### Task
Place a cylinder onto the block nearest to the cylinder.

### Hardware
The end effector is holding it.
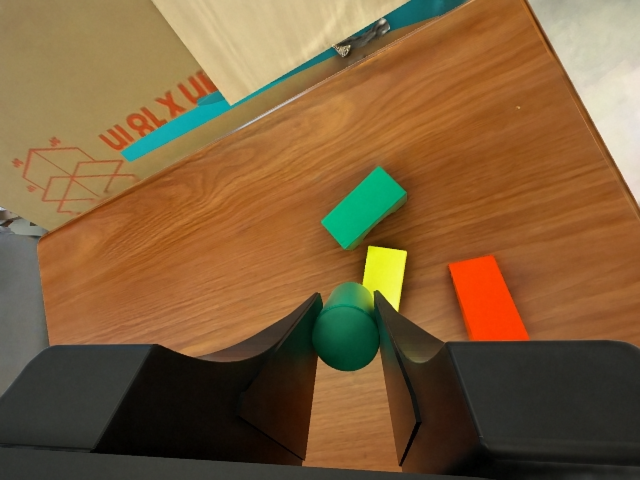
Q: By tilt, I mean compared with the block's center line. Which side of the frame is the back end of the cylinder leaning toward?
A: Right
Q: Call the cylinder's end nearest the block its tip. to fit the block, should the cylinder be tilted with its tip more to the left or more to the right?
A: right
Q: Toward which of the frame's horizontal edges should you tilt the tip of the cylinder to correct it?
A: Toward the bottom edge
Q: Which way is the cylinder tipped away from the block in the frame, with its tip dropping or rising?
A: rising
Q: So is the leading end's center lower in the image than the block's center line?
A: yes
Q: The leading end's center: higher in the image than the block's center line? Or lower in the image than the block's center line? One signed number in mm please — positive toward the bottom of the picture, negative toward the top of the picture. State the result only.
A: 8.2
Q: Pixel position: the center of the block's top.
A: (381, 287)
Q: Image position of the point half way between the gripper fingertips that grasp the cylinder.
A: (345, 296)
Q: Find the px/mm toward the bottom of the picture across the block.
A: 1.3
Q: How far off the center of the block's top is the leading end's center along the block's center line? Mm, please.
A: Can't tell exactly when looking along the axis: about 14 to 36 mm. A look from the side would settle it.
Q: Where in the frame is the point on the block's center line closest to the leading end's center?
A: (376, 292)
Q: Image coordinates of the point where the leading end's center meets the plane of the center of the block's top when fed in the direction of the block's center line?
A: (359, 297)
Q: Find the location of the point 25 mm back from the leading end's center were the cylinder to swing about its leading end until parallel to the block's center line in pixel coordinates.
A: (342, 311)
